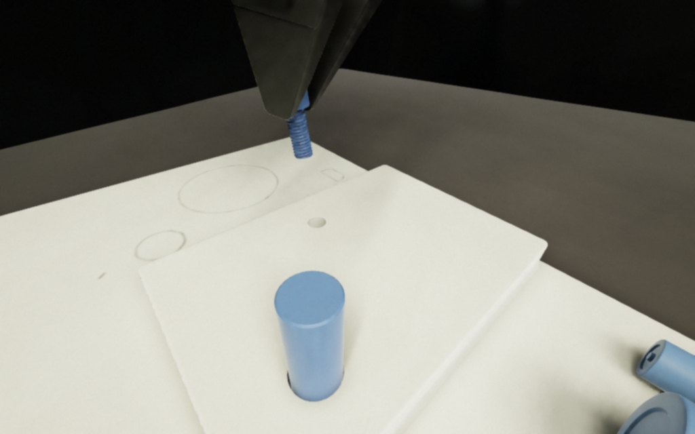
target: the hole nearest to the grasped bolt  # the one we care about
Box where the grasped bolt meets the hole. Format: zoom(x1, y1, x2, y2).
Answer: zoom(200, 70, 370, 240)
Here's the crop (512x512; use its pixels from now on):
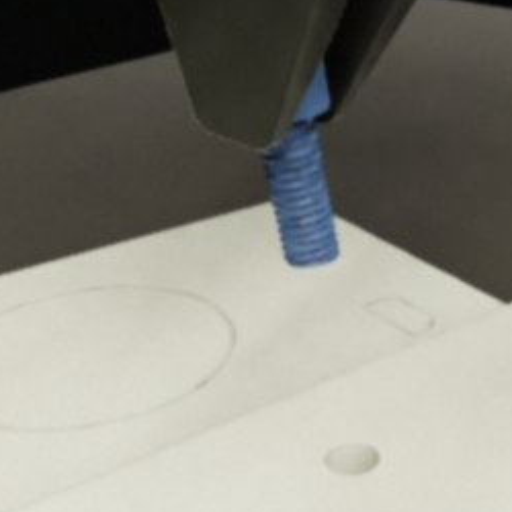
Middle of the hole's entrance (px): x=352, y=457
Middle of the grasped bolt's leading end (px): x=312, y=256
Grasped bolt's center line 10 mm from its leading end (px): x=298, y=189
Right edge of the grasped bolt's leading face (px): x=340, y=252
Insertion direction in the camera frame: [-0.02, 0.80, 0.60]
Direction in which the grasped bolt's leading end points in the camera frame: [0.11, 0.83, 0.55]
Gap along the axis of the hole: 34.2 mm
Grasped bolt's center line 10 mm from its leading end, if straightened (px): x=307, y=190
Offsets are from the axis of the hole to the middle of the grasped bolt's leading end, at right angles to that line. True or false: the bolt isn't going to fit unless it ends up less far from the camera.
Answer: True
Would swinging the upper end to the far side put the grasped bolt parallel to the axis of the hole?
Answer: No
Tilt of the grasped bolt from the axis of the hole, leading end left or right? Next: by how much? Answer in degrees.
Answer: Right, 7 degrees
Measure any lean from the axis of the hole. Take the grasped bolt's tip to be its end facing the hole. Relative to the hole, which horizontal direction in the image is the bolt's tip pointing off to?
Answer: Right
